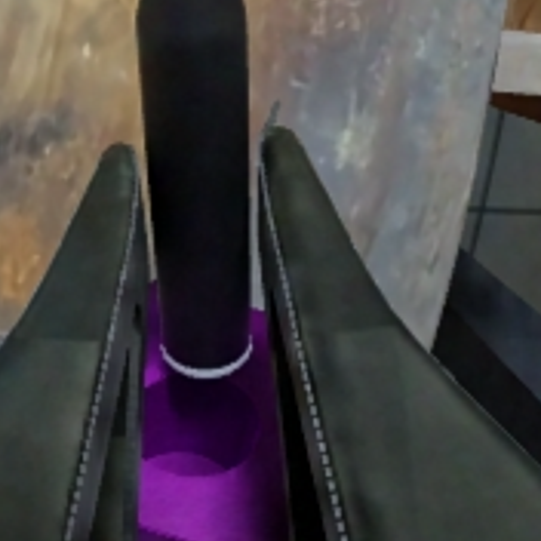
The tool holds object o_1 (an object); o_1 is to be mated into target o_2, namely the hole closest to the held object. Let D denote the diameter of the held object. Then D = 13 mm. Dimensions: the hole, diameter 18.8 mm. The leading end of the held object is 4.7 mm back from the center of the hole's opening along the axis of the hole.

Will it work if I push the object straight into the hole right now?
Not yet. Tilt the object's rear end 7° right and 5° to the near side, pivoting on its leading end. Shift the object 10.2 mm to the near side. Then push it straight in.
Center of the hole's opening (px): (194, 423)
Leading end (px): (207, 353)
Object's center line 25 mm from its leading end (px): (201, 234)
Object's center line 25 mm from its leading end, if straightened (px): (224, 246)
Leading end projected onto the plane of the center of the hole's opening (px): (204, 370)
